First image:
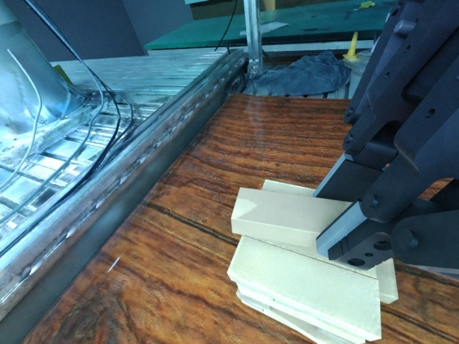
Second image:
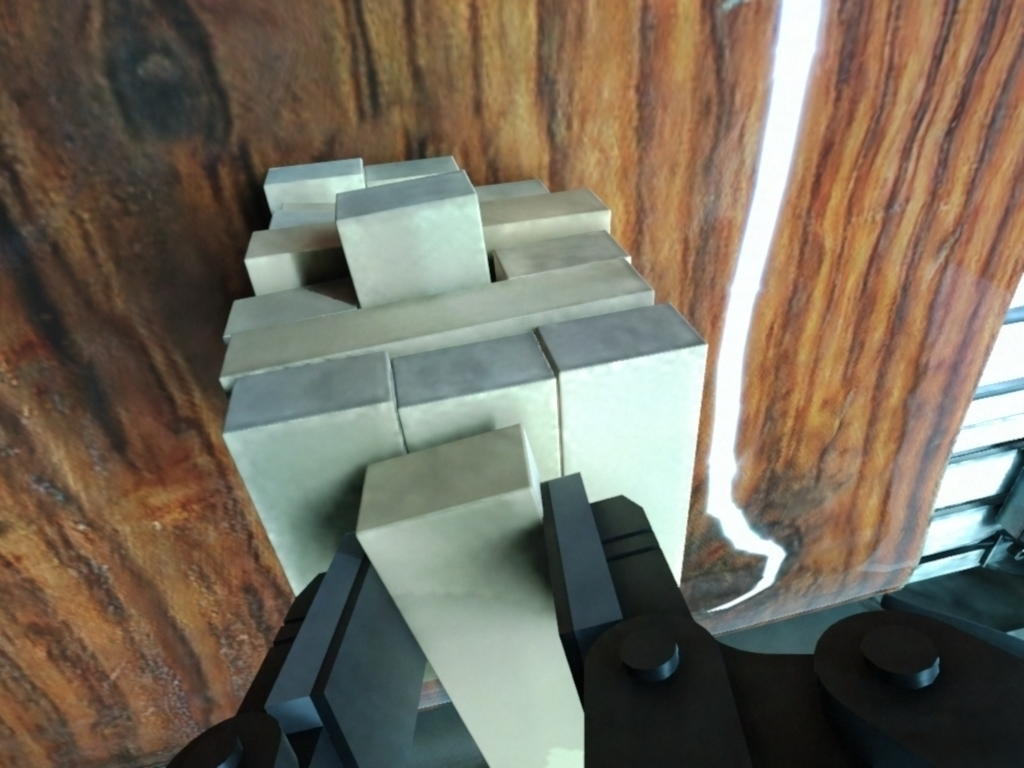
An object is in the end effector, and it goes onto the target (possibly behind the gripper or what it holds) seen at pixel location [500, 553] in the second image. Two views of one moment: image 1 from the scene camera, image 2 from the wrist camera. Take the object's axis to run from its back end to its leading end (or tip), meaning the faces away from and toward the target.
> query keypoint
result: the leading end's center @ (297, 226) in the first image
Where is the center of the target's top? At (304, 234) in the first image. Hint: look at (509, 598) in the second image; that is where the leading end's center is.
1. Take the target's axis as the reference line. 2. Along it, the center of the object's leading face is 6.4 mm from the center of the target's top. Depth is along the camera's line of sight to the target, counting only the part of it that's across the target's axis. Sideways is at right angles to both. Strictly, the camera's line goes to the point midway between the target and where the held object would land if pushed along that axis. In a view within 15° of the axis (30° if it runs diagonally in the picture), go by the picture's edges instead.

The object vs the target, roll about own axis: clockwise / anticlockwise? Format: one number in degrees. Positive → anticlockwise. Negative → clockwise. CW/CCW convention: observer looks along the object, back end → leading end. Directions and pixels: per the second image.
10
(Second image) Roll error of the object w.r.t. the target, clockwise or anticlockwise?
Anticlockwise
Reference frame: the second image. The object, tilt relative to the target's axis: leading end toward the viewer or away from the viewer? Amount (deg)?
4 degrees away
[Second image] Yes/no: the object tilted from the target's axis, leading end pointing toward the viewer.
No
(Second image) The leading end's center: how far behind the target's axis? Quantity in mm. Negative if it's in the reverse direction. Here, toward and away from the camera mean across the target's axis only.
4.6
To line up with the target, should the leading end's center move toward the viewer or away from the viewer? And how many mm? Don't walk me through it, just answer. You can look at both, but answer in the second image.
4.6 mm toward
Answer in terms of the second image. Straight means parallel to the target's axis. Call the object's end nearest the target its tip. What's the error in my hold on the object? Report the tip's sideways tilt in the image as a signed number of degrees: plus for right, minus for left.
7°
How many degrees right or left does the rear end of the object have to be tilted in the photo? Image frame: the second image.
7° right.
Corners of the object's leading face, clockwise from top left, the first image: (240, 202), (361, 220), (372, 259), (232, 233)
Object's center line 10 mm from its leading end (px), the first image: (299, 216)
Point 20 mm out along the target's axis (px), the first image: (307, 217)
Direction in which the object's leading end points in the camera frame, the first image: [0.06, 0.76, 0.65]
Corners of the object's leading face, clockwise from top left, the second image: (365, 464), (521, 421), (612, 694), (500, 721)
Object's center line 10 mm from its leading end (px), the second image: (513, 646)
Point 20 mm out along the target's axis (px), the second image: (524, 650)
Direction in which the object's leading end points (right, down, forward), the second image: [-0.08, -0.53, 0.85]
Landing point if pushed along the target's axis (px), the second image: (502, 569)
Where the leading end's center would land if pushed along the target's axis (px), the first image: (296, 231)
